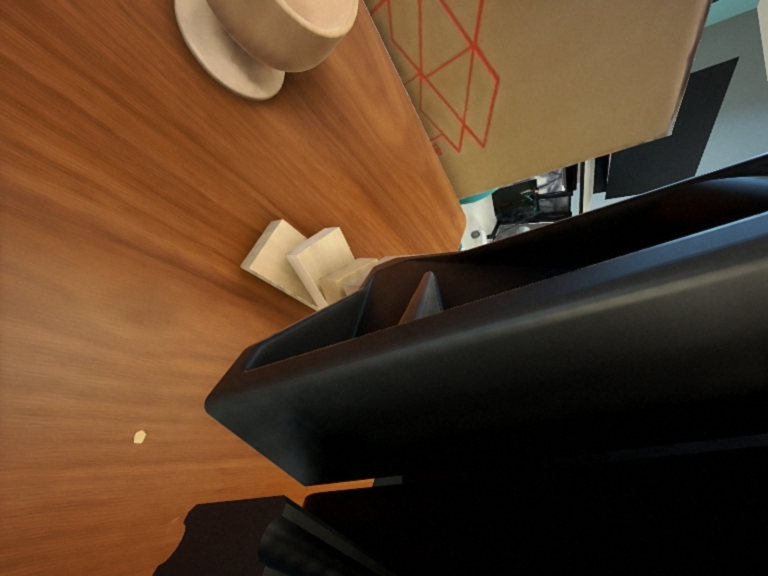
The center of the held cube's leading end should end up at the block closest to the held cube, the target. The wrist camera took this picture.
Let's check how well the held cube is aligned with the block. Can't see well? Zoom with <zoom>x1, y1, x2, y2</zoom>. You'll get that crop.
<zoom>290, 240, 430, 380</zoom>
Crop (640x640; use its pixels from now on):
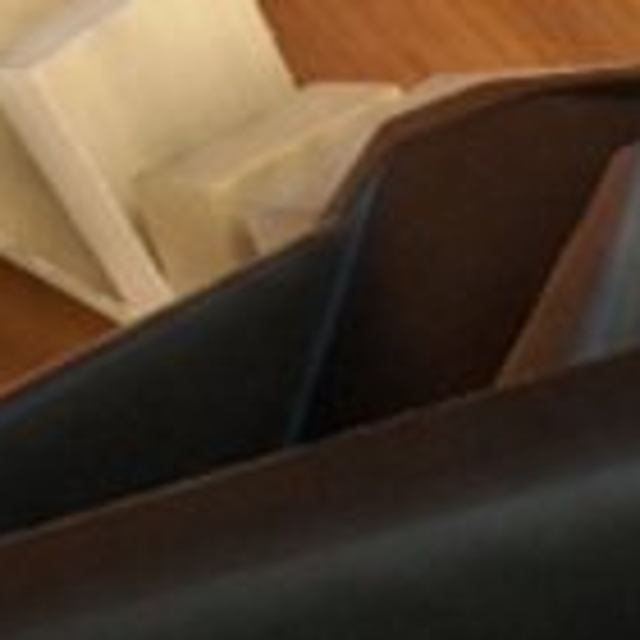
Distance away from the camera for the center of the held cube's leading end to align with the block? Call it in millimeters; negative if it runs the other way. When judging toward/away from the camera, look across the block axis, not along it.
-0.3
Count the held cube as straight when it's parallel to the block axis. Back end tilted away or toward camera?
toward
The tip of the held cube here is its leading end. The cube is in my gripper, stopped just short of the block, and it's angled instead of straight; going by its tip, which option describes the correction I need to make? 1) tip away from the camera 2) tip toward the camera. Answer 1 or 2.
2
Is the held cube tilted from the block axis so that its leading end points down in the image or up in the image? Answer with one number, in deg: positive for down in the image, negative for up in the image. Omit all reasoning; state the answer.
1
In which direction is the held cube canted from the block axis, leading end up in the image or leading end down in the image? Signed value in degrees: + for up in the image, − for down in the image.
-1
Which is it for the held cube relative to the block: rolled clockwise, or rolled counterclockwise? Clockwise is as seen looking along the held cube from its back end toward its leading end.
Counterclockwise
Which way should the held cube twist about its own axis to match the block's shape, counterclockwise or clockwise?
Clockwise
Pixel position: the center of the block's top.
(348, 249)
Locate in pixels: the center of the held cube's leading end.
(393, 256)
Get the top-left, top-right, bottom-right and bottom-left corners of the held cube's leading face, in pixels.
(232, 204), (434, 71), (522, 297), (352, 446)
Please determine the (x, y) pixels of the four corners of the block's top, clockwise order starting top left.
(207, 190), (403, 81), (457, 295), (289, 426)
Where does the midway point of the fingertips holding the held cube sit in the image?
(505, 235)
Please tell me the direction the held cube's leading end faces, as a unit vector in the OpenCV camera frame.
[-0.64, -0.08, 0.76]
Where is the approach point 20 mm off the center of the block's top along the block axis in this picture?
(483, 275)
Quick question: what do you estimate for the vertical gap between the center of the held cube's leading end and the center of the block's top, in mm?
6.9 mm
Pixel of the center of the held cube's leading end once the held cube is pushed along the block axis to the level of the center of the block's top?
(350, 247)
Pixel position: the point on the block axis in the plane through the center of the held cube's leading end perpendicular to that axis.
(391, 257)
